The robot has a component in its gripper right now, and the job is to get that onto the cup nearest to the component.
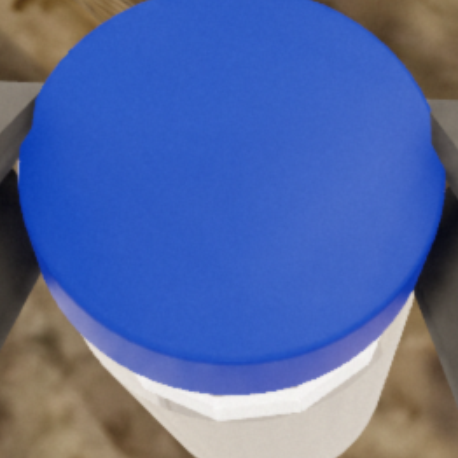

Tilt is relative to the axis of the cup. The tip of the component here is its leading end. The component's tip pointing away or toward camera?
toward
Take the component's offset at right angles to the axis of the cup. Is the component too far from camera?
Yes
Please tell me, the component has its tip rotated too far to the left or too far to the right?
Too far to the left.
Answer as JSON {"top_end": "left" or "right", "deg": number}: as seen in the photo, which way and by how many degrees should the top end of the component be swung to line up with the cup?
{"top_end": "left", "deg": 7}
